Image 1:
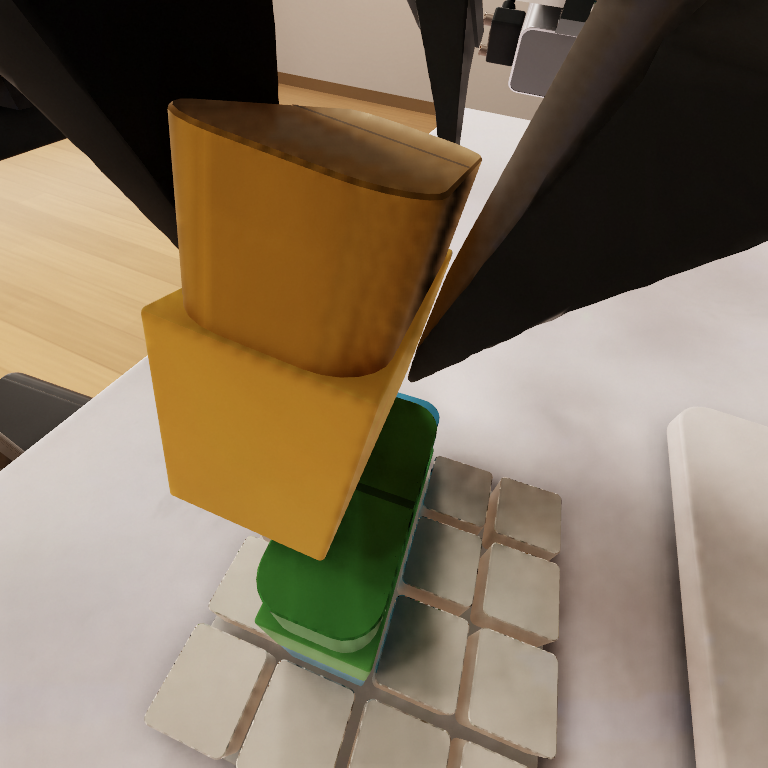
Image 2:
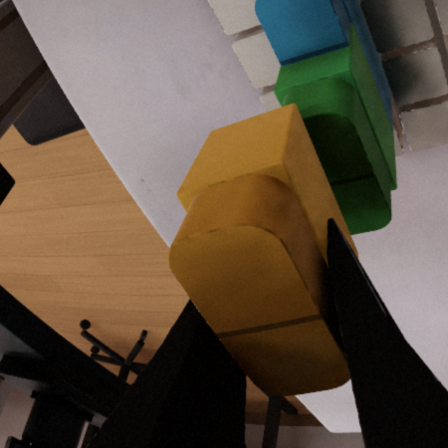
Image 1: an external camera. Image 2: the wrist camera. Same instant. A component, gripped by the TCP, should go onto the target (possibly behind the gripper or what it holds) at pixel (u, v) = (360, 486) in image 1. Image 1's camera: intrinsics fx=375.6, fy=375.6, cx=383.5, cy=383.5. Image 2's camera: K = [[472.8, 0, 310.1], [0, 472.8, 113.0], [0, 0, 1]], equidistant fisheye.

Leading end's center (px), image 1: [318, 416]
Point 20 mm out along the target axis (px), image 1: [362, 441]
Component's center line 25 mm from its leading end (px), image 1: [337, 327]
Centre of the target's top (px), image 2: [337, 182]
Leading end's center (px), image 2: [288, 197]
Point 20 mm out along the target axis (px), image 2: [334, 226]
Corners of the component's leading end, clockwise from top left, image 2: [209, 131], [295, 101], [358, 253], [282, 273]
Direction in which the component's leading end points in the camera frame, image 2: [0.05, -0.38, 0.92]
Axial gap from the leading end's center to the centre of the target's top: 10.8 mm
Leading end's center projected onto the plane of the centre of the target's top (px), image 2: [292, 174]
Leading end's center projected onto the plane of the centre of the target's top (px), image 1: [321, 441]

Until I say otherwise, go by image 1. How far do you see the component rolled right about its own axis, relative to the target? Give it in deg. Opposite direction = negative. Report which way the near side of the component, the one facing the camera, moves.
0

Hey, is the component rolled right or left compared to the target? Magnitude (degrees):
0 degrees

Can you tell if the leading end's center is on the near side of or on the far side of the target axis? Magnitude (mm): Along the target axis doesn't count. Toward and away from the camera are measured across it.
13.2 mm to the far side

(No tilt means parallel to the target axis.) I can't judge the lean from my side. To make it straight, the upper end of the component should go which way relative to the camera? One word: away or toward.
toward

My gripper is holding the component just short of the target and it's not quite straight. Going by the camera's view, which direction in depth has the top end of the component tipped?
Away from the camera

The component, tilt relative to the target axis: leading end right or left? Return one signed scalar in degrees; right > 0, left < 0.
-12

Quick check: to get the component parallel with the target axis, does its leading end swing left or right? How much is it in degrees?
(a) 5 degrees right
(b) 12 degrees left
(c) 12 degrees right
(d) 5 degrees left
c

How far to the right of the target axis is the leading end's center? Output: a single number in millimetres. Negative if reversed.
-9.1

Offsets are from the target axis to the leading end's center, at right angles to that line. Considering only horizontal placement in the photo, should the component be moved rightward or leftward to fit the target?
It should be moved rightward.

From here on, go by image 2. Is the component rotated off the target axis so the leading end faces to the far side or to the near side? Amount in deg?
14 degrees to the far side

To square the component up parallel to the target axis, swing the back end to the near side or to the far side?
Far side
